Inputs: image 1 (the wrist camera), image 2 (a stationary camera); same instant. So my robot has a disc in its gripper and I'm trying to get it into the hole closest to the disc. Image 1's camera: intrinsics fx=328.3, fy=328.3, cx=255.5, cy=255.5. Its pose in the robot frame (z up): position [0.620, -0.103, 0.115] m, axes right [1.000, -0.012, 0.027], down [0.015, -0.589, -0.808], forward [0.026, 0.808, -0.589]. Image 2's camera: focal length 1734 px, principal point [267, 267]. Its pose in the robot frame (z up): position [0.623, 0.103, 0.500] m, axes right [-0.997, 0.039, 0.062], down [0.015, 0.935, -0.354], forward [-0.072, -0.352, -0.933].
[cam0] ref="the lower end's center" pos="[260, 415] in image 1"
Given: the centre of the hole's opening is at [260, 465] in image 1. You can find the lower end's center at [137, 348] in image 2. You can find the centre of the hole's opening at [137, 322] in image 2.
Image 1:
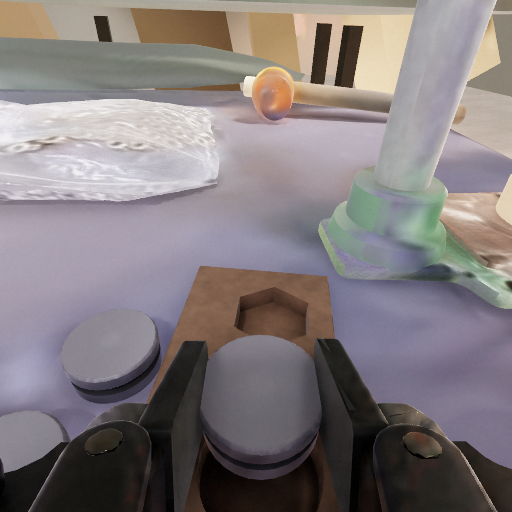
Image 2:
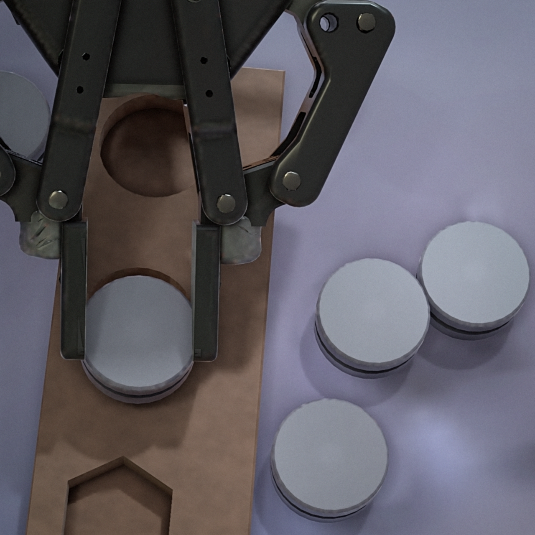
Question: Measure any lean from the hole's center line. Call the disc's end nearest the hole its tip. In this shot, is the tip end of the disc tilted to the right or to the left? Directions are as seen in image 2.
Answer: It's tilted to the left.
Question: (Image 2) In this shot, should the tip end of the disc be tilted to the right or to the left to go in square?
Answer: It should be tilted to the right.
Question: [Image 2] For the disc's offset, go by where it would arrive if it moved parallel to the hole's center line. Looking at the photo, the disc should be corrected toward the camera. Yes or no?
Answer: No
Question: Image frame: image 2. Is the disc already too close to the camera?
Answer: Yes
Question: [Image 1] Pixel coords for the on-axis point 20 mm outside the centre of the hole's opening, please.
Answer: [263, 429]
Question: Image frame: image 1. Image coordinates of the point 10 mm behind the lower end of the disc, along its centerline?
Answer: [260, 396]
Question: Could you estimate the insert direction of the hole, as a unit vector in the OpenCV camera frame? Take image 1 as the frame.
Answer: [-0.03, 0.81, 0.59]
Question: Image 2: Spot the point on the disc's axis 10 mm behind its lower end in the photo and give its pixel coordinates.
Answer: [138, 337]
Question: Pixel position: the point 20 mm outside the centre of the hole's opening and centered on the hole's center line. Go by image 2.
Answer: [136, 299]
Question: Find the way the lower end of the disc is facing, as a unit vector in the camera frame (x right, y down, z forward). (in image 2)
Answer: [-0.10, 0.35, 0.93]
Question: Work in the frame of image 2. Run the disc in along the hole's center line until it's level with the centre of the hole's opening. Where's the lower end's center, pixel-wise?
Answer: [137, 356]
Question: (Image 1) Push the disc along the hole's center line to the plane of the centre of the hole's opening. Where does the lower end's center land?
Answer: [259, 427]
